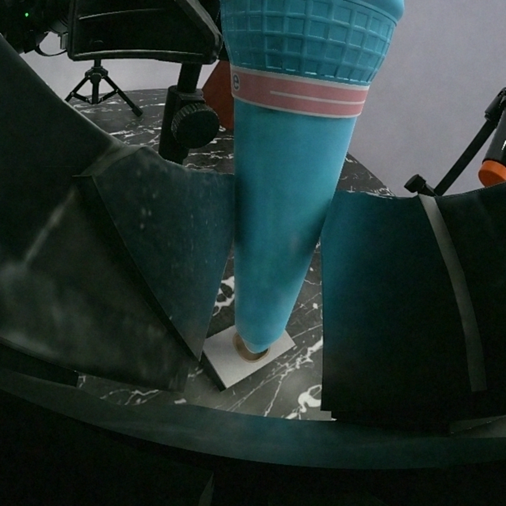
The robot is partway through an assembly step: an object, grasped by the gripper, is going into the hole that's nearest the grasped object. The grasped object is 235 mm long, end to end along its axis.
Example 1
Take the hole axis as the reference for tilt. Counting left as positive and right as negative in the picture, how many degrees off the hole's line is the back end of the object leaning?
15°

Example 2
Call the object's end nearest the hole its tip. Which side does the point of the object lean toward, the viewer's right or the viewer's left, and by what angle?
The viewer's right, 15°

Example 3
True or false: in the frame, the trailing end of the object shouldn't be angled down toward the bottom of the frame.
False

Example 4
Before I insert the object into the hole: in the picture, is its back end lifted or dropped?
Lifted

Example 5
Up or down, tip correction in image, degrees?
Up 3°

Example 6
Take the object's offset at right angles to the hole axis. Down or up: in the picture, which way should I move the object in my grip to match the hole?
up

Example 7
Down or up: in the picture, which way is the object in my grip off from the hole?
down

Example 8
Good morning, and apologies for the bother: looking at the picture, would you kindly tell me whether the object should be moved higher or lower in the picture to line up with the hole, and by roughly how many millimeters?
Higher, by 2.9 mm
